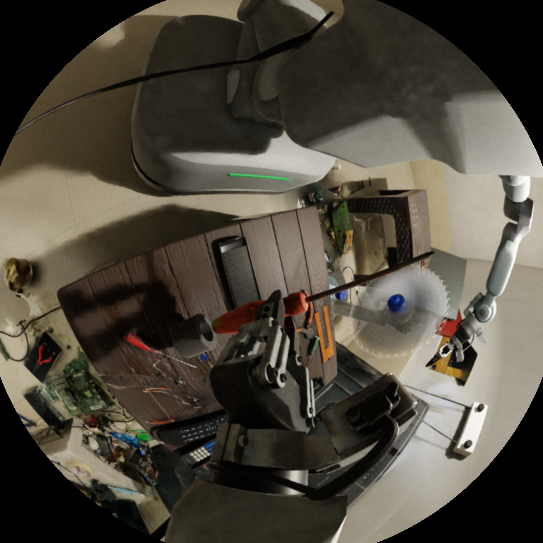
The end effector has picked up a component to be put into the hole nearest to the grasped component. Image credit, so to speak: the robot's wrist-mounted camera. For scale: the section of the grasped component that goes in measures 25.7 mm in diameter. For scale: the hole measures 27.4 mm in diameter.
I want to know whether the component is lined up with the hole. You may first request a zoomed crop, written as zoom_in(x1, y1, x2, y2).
zoom_in(170, 270, 270, 370)
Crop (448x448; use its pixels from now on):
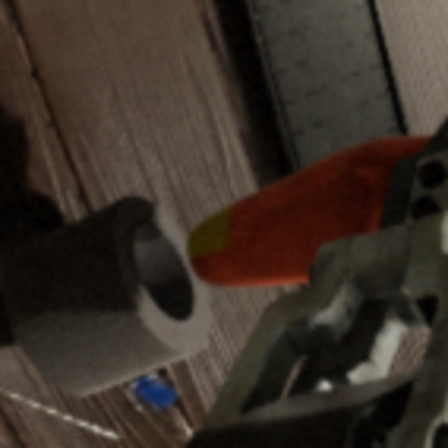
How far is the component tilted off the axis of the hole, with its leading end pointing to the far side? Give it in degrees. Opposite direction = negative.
+12
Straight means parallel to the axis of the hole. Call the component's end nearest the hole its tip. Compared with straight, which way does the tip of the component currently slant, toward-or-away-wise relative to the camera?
Away from the camera
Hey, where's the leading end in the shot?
(199, 257)
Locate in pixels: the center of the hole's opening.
(164, 273)
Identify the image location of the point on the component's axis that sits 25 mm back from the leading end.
(277, 235)
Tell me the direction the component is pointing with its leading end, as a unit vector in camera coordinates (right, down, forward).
[-0.90, 0.34, 0.27]
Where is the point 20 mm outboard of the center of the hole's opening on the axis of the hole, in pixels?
(226, 245)
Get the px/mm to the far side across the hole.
1.7
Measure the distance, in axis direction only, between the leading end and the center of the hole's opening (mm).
12.1
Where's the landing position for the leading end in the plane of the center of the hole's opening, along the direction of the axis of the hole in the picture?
(162, 273)
